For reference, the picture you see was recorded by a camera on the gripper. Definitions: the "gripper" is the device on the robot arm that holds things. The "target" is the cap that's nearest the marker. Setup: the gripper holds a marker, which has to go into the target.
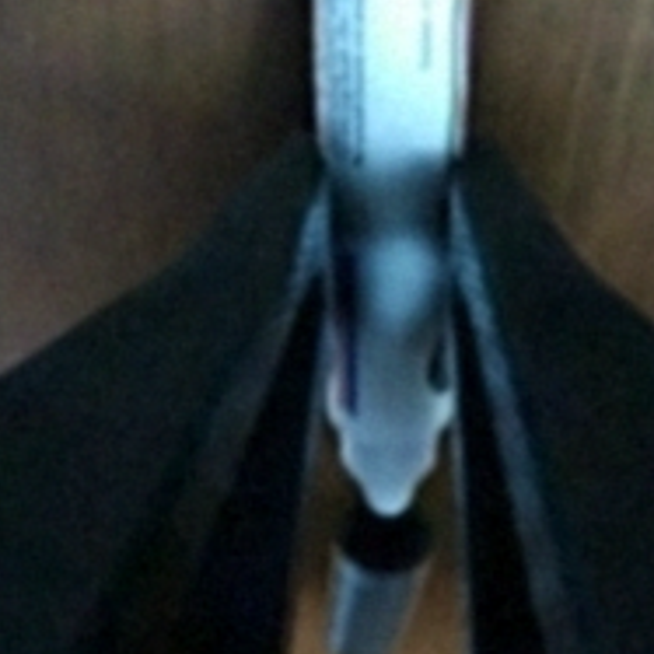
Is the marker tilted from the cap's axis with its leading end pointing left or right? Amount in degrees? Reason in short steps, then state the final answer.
Leading end at (388, 524)
50 mm back along its center line: (390, 275)
If it were straight, that would be at (436, 281)
The difference has a component of 46.6 px left
At about 8.5 px/mm, that's 46.6 / 8.5 = 5.5 mm
Its tail end leans asin(5.5 / 50) = 6° that way, so its leading end points right
So: 6° right
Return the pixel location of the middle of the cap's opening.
(385, 537)
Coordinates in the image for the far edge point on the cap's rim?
(391, 506)
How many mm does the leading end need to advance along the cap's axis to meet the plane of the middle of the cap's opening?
5.9 mm
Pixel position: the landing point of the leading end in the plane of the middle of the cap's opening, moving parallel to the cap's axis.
(384, 544)
